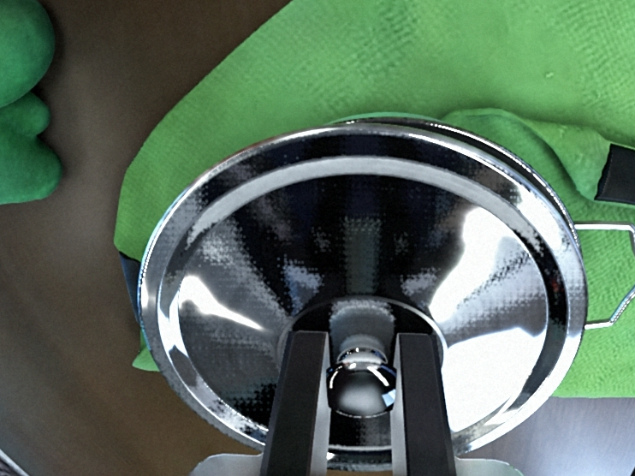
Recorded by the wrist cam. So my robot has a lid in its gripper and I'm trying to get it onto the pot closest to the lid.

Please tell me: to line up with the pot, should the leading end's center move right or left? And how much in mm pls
Right, 6.3 mm
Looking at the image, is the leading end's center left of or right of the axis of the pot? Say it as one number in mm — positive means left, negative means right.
6.3
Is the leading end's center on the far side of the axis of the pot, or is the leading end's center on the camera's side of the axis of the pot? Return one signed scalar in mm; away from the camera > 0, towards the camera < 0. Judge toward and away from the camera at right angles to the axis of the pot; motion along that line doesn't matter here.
-5.3
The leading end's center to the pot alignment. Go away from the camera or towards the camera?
Away
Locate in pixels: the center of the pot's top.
(389, 321)
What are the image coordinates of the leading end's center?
(362, 349)
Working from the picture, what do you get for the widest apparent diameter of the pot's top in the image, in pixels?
394 px
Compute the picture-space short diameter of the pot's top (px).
315 px
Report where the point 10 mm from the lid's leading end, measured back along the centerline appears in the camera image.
(362, 385)
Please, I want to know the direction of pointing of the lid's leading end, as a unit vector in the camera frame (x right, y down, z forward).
[-0.06, -0.61, 0.79]
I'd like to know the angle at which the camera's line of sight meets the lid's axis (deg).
46 degrees
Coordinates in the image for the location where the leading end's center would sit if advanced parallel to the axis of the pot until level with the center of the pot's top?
(363, 304)
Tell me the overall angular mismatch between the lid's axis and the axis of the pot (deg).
0 degrees
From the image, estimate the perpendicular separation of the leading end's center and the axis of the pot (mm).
8.2 mm
